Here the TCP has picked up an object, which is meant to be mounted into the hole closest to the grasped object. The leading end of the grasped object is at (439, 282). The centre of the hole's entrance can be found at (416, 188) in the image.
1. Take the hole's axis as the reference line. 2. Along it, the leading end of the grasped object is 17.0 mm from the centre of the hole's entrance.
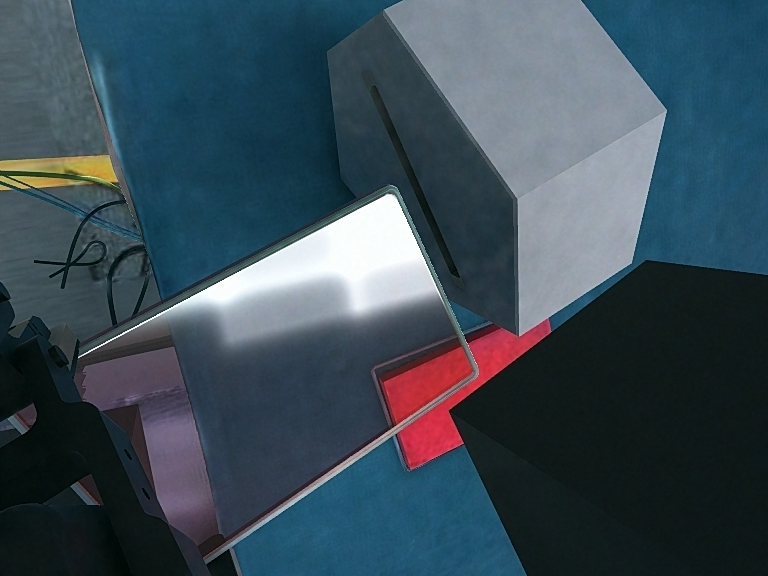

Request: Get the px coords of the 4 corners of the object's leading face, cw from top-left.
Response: (390, 182), (397, 183), (482, 372), (474, 366)

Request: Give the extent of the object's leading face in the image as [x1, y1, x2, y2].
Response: [390, 182, 482, 372]

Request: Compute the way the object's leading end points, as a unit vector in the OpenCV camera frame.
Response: [0.84, -0.50, 0.19]

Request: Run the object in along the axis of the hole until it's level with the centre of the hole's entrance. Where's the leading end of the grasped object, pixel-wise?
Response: (480, 257)

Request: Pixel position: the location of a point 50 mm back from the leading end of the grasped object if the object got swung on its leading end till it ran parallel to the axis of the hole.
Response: (308, 362)

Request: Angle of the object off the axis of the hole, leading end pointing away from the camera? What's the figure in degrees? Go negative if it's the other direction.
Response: 0

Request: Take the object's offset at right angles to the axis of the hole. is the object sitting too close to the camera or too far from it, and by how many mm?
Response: too close to the camera, 21 mm

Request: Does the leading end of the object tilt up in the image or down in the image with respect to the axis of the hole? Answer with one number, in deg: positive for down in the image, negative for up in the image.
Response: 0
